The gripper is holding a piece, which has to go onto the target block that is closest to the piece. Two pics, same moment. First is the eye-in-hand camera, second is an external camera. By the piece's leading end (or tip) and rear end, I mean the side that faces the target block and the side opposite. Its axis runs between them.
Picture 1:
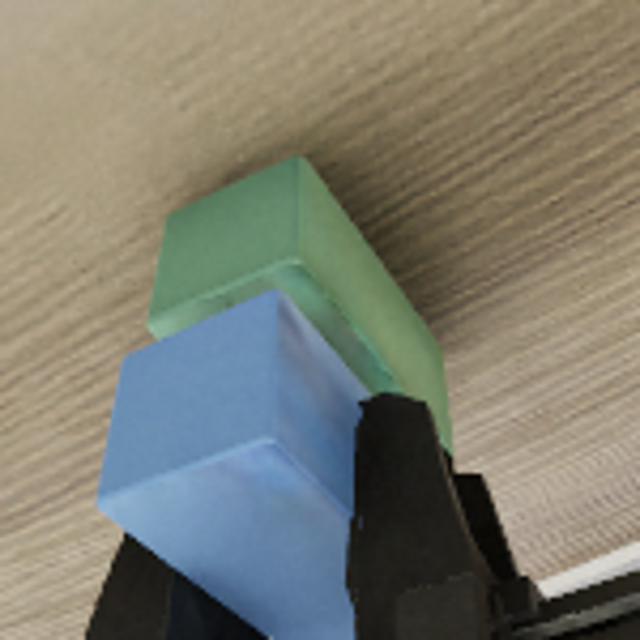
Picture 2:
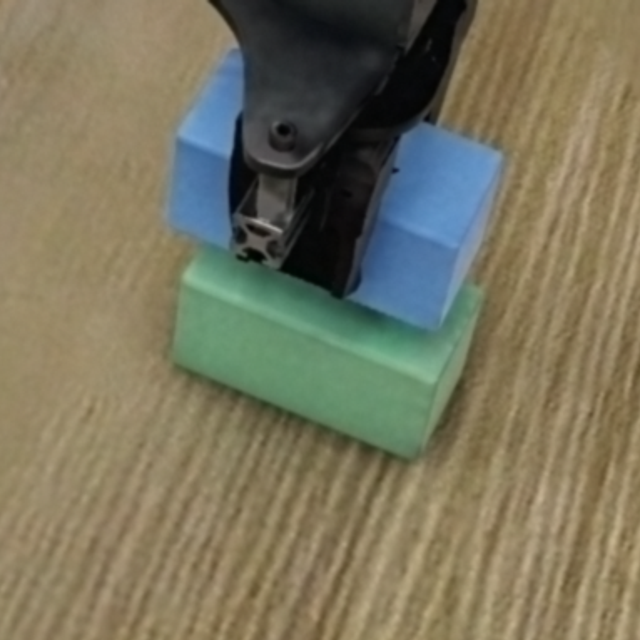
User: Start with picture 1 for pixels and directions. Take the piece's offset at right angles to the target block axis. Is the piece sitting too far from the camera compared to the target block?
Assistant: No
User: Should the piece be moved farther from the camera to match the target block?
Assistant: Yes
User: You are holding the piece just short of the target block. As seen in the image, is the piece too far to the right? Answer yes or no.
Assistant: No
